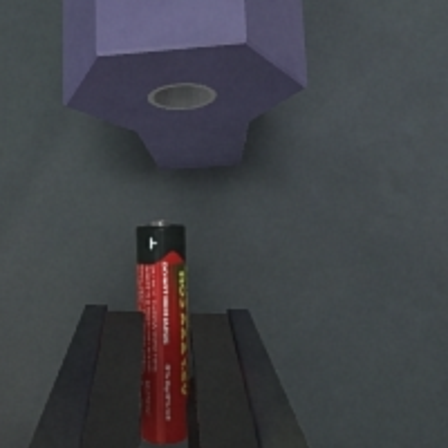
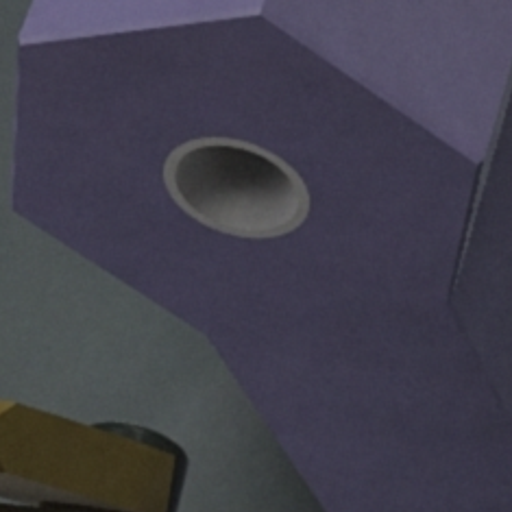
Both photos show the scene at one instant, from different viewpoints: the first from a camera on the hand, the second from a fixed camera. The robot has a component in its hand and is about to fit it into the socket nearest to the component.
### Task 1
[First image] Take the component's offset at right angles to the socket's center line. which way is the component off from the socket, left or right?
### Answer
left

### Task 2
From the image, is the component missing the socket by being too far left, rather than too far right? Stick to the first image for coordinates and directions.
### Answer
Yes

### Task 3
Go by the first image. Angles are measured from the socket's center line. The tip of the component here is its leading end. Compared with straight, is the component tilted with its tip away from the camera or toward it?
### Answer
It's tilted with its tip toward the camera.

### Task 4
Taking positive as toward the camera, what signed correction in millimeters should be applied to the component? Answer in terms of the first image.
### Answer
+6 mm

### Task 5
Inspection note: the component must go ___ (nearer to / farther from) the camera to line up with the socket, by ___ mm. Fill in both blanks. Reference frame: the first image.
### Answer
Nearer to, 6 mm

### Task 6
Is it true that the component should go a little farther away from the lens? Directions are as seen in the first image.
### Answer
No
